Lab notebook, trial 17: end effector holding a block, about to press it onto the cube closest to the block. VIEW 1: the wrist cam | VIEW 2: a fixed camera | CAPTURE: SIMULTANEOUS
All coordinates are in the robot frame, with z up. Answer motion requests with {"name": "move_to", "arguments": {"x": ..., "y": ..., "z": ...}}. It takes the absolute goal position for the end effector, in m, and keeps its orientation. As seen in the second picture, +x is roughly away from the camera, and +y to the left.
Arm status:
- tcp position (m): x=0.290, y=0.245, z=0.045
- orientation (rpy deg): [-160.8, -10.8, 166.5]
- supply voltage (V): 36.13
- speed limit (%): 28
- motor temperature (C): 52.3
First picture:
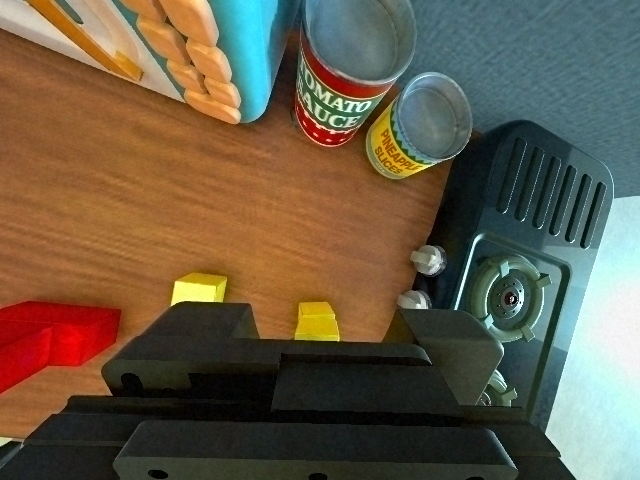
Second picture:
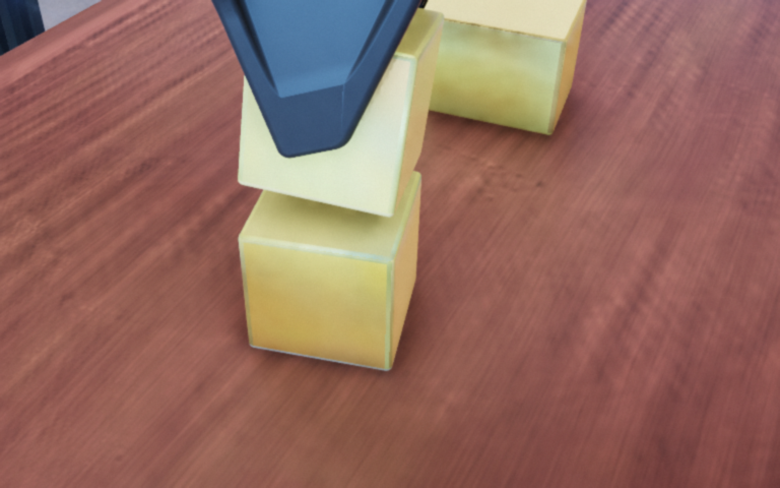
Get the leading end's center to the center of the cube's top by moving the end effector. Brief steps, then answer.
Now at x=0.290, y=0.245, z=0.045
Move by x=-0.003, y=0.000, z=-0.006
x: 0.290 - 0.003 = 0.287
y: 0.245 + 0.000 = 0.245
z: 0.045 - 0.006 = 0.039
Answer: {"name": "move_to", "arguments": {"x": 0.287, "y": 0.245, "z": 0.039}}
